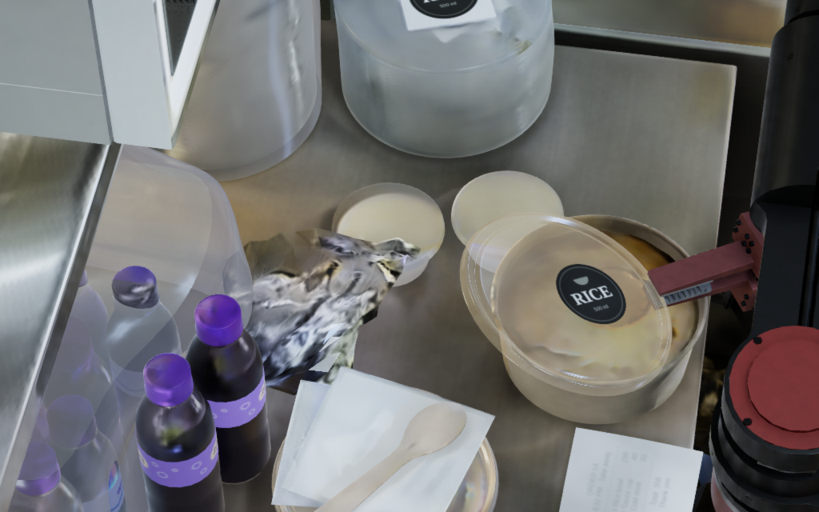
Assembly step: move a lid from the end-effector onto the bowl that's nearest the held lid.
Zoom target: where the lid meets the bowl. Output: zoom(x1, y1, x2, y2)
zoom(300, 10, 780, 490)
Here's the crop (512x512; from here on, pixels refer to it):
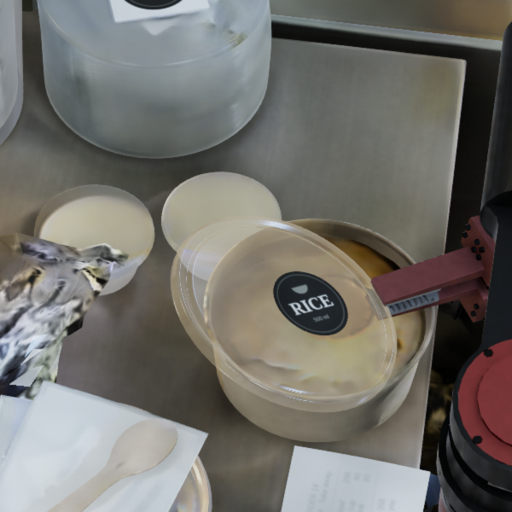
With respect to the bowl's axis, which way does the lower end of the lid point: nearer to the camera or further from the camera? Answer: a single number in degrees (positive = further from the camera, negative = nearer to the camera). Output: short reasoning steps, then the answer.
Lower end at (284, 313)
10 mm back along its center line: (291, 302)
If it were straight, that would be at (284, 303)
The difference has a component of 1.5 px further from the camera
At about 1.31 px/mm, that's 1.5 / 1.31 = 1.1 mm
Its tail end leans asin(1.1 / 10) = 6° that way, so its lower end points nearer to the camera
Final answer: -6
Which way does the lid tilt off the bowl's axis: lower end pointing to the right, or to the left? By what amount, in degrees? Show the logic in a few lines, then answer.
Lower end at (284, 313)
10 mm back along its center line: (291, 302)
If it were straight, that would be at (284, 303)
The difference has a component of 6.2 px to the right
At about 1.66 px/mm, that's 6.2 / 1.66 = 3.7 mm
Its tail end leans asin(3.7 / 10) = 22° that way, so its lower end points to the left
Final answer: left, 22°
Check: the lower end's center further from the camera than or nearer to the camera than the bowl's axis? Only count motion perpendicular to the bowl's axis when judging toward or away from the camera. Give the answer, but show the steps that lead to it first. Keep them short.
Lower end at (284, 313), bowl at (319, 306)
Gap along the axis ≈ 40.9 mm
Pushed straight on, it lands at (281, 353)
Its miss has a component of 49.5 px nearer to the camera
Scale that way ≈ 1.28 px/mm
Offset = 49.5 / 1.28 = 38.7 mm
Final answer: nearer
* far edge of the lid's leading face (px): (285, 226)
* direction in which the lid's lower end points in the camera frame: [-0.37, 0.64, 0.68]
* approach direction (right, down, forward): [0.01, 0.62, 0.78]
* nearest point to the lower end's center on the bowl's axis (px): (322, 266)
